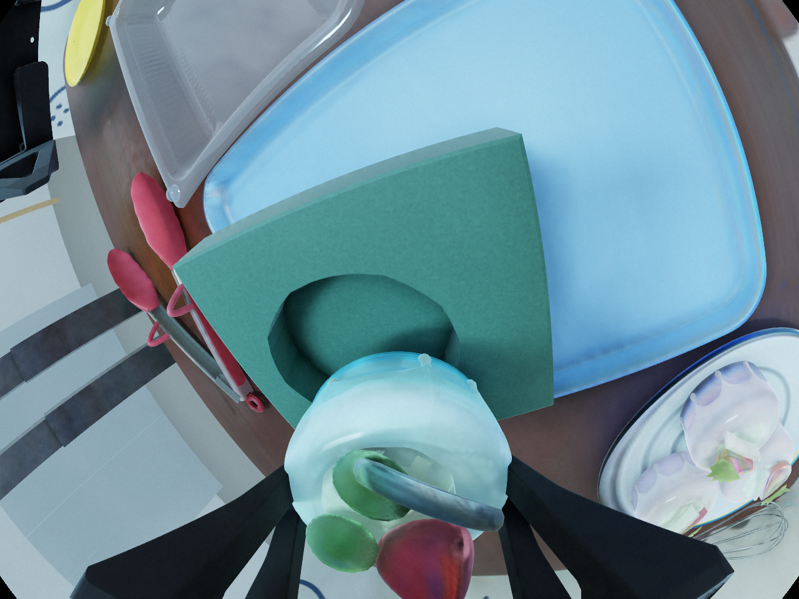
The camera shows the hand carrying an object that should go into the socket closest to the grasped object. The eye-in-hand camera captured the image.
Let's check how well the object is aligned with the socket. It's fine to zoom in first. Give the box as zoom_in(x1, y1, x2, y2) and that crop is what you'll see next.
zoom_in(110, 110, 570, 570)
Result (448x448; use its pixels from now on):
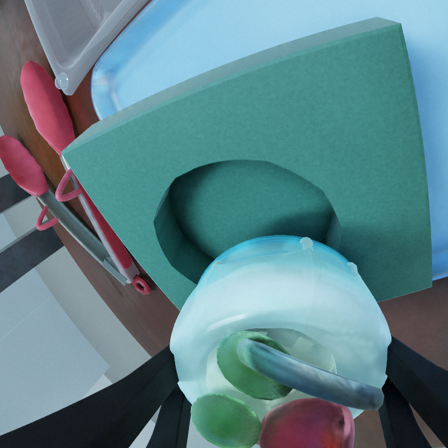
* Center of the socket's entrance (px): (245, 242)
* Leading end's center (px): (281, 317)
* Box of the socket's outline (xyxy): [155, 159, 342, 299]
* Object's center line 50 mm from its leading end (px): (281, 421)
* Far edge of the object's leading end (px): (274, 380)
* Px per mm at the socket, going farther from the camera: 2.0
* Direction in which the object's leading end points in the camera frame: [0.00, -0.17, 0.99]
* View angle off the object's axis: 33°
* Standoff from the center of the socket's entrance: 17.2 mm
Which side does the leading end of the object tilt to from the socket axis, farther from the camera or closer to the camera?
Farther
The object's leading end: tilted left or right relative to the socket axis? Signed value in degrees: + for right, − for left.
+1
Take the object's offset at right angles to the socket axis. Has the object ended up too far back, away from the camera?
Yes
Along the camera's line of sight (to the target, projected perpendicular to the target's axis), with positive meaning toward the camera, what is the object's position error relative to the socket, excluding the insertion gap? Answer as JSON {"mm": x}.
{"mm": -21.5}
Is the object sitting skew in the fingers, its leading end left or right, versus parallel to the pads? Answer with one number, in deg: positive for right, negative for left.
+1
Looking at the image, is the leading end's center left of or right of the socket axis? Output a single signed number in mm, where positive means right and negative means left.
+14.7
